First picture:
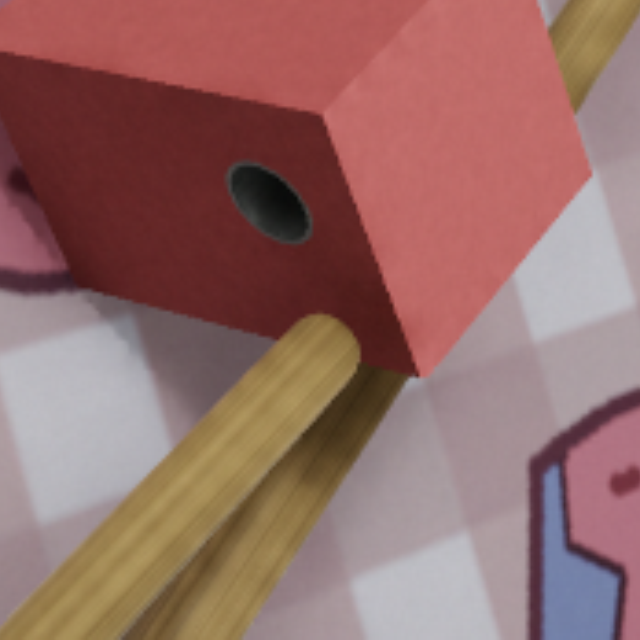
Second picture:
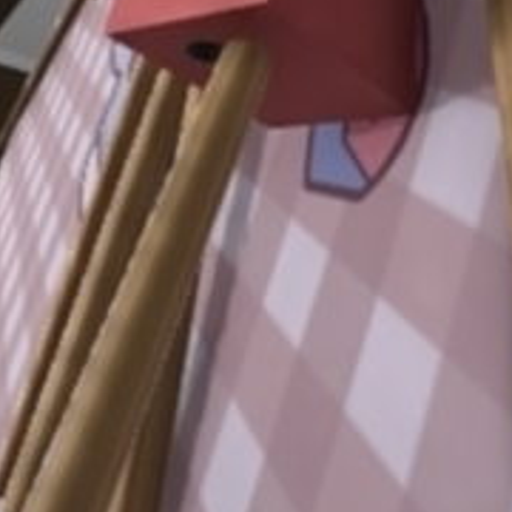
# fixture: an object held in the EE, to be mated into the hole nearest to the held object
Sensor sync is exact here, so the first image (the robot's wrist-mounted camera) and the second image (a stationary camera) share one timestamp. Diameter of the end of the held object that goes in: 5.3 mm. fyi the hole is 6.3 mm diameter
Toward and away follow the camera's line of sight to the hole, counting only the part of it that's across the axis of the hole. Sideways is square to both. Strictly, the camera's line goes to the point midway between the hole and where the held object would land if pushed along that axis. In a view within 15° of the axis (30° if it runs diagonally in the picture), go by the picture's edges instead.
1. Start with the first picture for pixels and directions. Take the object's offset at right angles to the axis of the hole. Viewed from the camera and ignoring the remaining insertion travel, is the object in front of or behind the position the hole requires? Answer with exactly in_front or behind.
behind
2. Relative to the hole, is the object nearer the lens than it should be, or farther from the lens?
Farther
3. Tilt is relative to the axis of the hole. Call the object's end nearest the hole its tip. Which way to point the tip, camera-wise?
Toward the camera.
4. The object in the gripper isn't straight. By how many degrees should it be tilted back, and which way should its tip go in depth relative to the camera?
11°, tip toward the camera
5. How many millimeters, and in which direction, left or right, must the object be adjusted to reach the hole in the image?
9.3 mm, left
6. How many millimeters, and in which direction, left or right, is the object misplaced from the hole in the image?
9.3 mm, right
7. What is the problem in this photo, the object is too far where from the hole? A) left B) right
B
